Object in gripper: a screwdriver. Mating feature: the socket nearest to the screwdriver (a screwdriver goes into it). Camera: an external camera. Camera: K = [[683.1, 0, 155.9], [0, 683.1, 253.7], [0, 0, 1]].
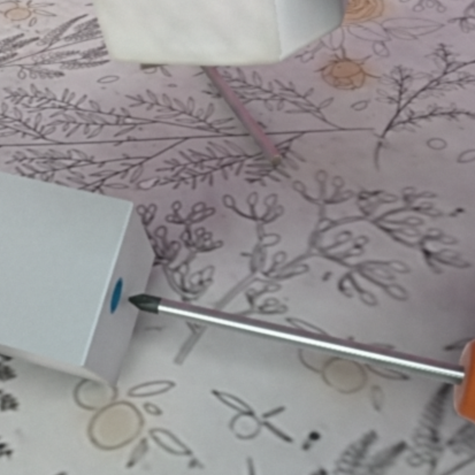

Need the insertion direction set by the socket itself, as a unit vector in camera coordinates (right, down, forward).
[-0.95, -0.23, 0.19]
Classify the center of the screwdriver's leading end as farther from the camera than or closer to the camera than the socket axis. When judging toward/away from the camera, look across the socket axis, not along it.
Farther
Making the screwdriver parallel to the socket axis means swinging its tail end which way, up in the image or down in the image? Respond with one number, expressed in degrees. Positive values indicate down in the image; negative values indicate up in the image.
1
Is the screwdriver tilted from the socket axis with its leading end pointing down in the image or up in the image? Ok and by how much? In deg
1 degree down
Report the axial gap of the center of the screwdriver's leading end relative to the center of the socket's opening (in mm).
0
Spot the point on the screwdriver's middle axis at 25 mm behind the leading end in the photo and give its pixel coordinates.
(235, 323)
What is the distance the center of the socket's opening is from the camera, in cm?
14.5 cm
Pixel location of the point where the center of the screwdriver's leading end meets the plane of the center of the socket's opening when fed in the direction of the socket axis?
(127, 298)
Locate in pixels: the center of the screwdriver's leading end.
(128, 298)
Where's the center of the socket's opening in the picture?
(116, 295)
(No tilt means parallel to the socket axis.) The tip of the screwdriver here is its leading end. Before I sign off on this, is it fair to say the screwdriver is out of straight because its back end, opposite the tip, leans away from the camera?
No
